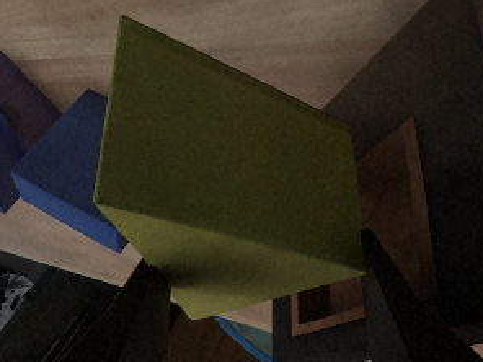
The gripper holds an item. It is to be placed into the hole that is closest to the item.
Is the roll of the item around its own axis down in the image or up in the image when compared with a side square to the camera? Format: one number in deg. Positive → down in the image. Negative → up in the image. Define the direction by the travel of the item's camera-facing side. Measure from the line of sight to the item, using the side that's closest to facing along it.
-24
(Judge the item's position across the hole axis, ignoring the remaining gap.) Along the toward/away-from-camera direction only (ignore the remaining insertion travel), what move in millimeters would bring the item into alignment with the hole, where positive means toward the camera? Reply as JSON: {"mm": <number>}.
{"mm": -3.3}
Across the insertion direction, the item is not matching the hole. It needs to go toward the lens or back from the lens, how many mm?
Back from the lens, 3.3 mm.
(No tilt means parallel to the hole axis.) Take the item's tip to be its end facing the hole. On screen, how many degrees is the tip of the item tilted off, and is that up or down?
5°, down
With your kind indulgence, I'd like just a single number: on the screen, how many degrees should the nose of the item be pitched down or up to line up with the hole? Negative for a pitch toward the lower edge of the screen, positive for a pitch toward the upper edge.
+5°
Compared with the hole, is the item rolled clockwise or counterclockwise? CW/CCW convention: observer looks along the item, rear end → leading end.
counterclockwise
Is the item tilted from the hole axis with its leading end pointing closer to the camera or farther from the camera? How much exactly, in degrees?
farther, 20°
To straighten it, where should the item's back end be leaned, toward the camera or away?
It should be leaned away from the camera.
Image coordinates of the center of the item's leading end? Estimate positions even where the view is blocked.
(267, 231)
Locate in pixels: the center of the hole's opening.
(344, 241)
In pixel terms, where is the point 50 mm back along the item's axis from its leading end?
(117, 192)
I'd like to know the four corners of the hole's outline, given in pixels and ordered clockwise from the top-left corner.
(295, 214), (403, 134), (423, 286), (298, 326)
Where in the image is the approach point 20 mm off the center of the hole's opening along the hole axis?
(287, 234)
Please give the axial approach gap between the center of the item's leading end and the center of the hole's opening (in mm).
27.7 mm
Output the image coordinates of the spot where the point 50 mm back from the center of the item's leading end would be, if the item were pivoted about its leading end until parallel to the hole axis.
(96, 209)
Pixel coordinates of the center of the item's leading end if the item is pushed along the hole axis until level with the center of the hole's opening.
(349, 241)
